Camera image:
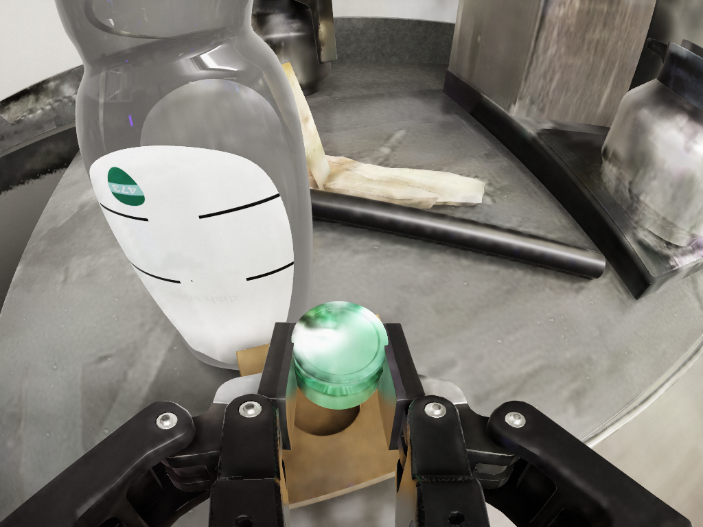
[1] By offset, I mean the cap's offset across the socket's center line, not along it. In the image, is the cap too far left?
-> No

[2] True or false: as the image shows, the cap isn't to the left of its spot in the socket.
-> True

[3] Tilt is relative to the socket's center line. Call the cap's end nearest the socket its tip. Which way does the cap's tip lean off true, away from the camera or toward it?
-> Toward

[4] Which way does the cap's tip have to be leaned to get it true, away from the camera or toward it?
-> Away

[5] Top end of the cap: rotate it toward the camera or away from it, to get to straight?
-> Toward
